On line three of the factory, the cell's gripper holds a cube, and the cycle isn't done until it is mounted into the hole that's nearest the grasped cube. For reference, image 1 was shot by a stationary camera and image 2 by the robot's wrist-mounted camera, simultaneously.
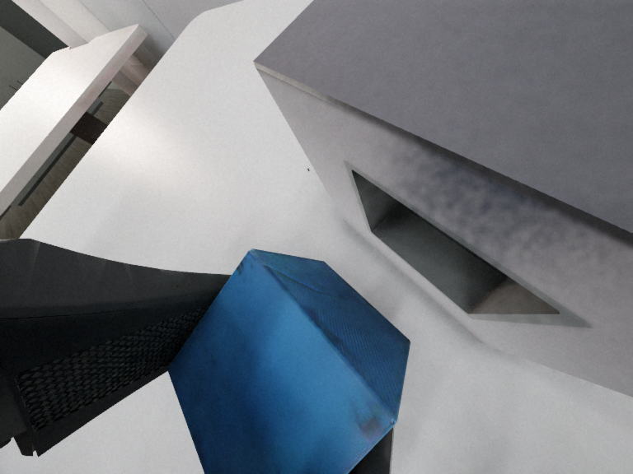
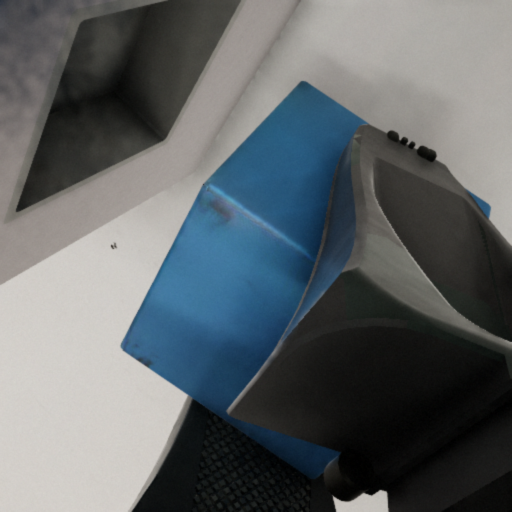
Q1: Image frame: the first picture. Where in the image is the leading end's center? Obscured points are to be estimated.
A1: (342, 301)
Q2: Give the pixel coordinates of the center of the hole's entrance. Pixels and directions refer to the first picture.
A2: (417, 251)
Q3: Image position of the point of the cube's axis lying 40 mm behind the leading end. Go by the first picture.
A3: (276, 383)
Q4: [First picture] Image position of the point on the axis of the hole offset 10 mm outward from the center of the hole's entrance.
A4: (396, 272)
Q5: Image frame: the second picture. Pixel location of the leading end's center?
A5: (211, 210)
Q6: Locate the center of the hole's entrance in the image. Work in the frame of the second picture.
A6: (134, 96)
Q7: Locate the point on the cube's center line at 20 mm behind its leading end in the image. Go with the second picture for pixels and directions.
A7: (289, 263)
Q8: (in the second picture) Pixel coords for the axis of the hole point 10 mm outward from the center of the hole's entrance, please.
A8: (166, 127)
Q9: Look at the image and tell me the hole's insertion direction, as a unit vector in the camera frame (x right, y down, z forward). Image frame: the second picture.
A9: [-0.71, -0.70, 0.08]
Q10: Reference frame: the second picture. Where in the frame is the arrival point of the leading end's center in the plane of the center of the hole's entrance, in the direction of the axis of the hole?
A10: (116, 115)
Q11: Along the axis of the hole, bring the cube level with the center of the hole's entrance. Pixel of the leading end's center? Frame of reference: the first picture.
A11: (407, 239)
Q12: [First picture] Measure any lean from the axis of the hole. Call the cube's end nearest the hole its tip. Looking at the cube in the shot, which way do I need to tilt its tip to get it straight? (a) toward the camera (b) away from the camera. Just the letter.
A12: b
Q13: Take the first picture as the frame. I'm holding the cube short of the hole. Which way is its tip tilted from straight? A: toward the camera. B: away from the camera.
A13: A
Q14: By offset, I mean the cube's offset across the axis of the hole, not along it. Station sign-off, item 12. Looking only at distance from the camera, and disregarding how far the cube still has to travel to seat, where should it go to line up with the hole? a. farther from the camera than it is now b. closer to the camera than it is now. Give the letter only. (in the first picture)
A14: a
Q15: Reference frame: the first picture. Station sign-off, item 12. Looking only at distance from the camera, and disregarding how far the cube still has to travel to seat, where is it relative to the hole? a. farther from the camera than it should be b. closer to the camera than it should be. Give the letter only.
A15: b
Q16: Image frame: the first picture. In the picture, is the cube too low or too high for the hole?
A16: It's too high in the picture.
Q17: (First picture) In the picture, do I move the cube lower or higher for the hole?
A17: Move it lower in the picture.
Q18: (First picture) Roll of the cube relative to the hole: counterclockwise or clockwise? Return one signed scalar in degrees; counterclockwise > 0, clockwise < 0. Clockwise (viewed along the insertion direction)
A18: -2
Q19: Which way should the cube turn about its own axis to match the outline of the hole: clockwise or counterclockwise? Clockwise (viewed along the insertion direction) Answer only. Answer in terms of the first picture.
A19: counterclockwise
